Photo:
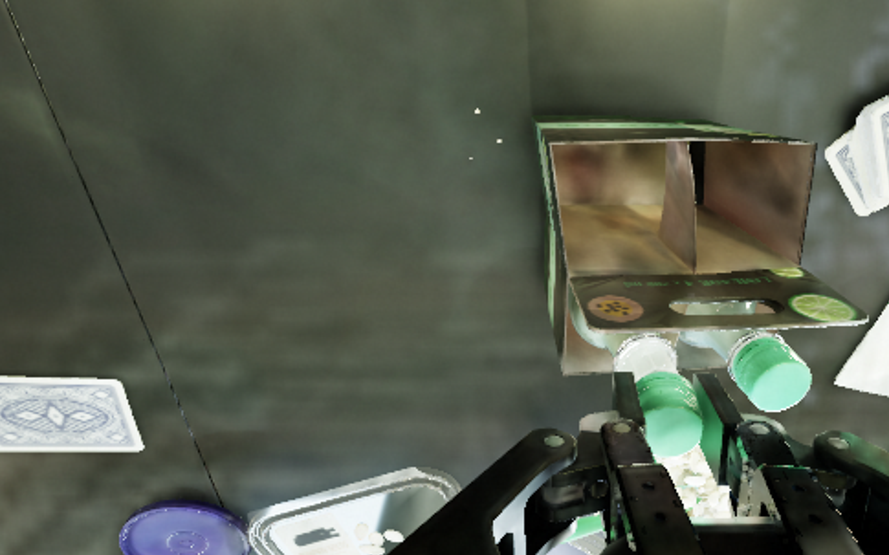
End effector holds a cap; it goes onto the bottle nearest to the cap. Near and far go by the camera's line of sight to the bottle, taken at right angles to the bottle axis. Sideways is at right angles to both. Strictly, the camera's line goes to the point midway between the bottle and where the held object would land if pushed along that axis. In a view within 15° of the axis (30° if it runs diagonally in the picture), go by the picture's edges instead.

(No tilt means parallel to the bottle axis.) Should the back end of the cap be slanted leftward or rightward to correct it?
It should be slanted rightward.

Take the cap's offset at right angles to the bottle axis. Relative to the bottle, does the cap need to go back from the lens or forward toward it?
Forward toward the lens, 1.9 mm.

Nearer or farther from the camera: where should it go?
nearer

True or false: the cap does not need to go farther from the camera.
True
